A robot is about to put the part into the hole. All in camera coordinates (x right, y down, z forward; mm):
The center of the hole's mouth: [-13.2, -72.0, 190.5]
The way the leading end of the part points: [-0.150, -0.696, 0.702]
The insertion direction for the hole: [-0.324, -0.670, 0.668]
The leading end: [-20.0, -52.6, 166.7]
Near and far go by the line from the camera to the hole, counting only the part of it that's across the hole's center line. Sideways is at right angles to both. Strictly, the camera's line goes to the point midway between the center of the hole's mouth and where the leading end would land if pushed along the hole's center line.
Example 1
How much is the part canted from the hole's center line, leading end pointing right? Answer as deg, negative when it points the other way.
+9
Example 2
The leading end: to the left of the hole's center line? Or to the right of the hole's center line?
left
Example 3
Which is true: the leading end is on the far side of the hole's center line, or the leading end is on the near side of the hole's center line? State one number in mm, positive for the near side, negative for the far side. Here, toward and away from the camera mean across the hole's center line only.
+9.9
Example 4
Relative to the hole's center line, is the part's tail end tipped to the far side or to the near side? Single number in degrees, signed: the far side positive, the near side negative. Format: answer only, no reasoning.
-5
